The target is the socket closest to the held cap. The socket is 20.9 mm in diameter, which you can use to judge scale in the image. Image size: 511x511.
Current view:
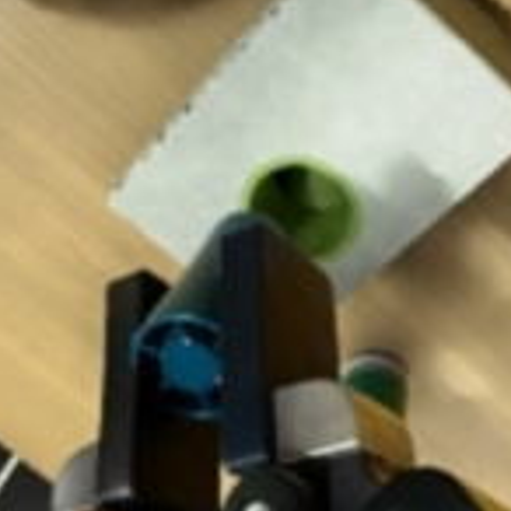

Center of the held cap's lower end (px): [249, 245]
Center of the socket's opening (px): [300, 212]
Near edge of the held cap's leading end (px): [262, 212]
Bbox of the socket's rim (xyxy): [248, 164, 353, 258]
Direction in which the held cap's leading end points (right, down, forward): [0.24, -0.51, 0.82]
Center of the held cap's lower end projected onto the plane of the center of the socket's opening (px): [278, 179]
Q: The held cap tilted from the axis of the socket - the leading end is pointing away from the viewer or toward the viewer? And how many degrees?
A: 0.2° away
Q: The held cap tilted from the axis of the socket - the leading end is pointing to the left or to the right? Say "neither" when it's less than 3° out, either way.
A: neither
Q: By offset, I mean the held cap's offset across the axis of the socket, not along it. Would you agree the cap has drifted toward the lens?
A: Yes
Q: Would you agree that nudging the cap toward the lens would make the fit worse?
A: Yes
